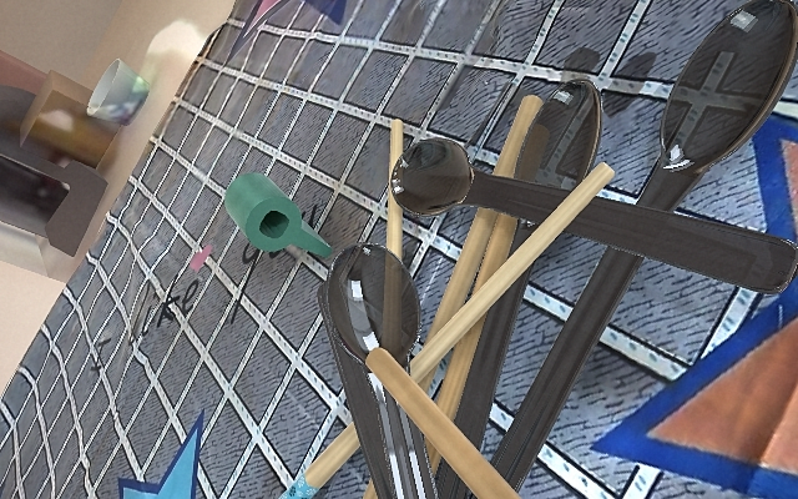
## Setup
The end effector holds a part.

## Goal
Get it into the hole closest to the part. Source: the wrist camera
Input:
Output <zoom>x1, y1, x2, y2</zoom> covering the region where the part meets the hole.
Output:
<zoom>170, 159, 510, 499</zoom>
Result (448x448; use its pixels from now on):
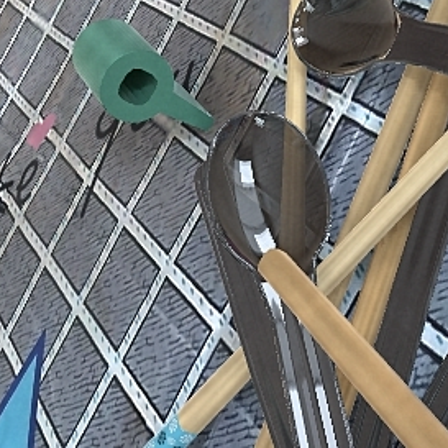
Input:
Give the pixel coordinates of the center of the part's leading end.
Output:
[271, 261]
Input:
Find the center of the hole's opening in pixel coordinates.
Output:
[137, 87]
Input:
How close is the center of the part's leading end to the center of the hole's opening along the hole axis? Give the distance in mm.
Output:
121 mm
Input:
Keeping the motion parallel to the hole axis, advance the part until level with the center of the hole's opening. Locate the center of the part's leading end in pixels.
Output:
[122, 84]
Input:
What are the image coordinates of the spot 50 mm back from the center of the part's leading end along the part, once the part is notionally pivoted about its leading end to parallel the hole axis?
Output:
[378, 388]
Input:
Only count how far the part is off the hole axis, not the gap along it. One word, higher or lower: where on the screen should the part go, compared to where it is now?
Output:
lower
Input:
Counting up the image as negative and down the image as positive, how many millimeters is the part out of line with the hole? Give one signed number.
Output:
-2 mm
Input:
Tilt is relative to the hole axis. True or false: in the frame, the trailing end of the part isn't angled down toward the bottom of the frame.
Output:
True
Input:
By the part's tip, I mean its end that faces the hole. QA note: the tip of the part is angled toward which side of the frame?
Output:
Right
